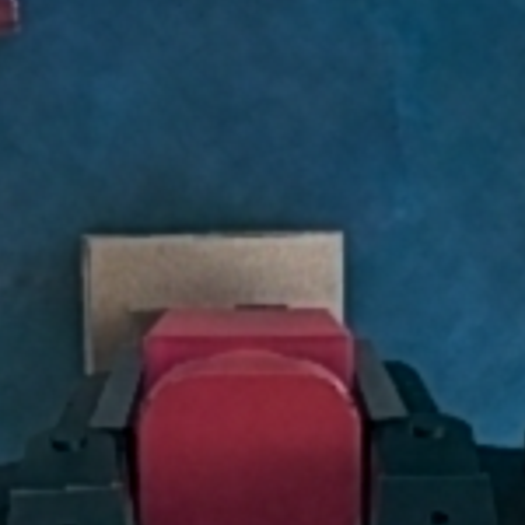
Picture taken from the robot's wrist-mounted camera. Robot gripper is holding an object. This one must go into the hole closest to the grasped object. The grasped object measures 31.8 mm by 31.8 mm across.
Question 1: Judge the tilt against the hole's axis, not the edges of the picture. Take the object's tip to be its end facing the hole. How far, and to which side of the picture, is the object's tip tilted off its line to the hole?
13° to the right
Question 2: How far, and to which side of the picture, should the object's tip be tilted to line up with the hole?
13° to the left
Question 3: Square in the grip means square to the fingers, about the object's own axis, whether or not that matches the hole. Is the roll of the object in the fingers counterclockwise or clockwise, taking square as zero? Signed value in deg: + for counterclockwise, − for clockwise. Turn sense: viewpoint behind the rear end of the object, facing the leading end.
-2
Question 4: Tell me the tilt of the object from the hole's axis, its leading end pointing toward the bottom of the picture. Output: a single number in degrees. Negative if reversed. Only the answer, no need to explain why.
-1
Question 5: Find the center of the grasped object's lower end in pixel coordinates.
(248, 388)
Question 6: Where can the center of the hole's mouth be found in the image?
(213, 385)
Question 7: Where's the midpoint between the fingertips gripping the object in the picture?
(248, 405)
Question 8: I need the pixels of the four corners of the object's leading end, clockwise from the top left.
(166, 308), (329, 307), (328, 463), (168, 464)
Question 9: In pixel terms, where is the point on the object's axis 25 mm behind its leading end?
(248, 417)
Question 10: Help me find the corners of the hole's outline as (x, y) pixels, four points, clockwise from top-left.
(130, 310), (287, 303), (291, 454), (137, 465)
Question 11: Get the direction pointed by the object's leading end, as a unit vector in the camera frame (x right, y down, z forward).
[-0.01, 0.11, 0.99]
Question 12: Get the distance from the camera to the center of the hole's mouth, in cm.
17.6 cm
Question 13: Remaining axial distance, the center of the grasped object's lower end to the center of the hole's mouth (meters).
Hard to tell from this far: roughly 0.0010 to 0.0200 m. A closer look would help.
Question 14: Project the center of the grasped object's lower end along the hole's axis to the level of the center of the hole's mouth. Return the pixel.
(239, 380)
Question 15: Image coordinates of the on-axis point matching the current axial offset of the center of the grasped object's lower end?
(220, 393)
